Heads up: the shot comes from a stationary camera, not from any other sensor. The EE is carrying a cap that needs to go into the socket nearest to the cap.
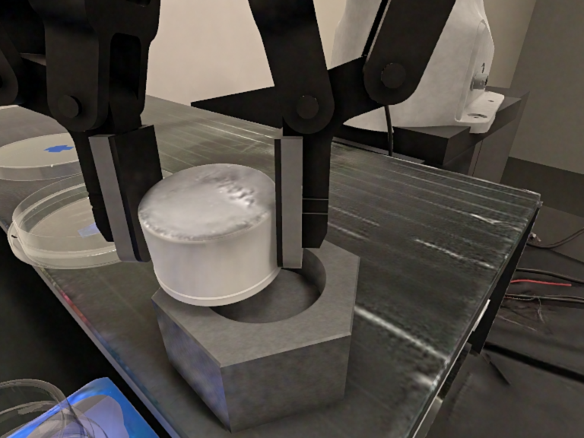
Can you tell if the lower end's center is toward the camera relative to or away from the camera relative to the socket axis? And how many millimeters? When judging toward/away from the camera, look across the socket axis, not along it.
2.8 mm away
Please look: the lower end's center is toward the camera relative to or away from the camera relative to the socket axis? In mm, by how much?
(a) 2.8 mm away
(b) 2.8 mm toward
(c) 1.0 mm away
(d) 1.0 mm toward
a
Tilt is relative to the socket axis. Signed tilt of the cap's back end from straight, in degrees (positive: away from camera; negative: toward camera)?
-7°
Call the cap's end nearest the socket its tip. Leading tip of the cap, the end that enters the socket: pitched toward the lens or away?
Away
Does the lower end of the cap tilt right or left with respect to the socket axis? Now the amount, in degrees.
2° right
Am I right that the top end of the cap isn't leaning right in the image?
Yes
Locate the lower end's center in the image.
[221, 255]
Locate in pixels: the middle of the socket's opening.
[263, 274]
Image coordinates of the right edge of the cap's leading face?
[284, 247]
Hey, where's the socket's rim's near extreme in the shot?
[271, 322]
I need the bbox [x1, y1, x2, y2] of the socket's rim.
[199, 239, 325, 323]
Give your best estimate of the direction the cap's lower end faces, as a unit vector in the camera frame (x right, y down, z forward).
[0.01, 0.79, 0.61]
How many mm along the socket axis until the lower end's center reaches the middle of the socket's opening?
7.7 mm
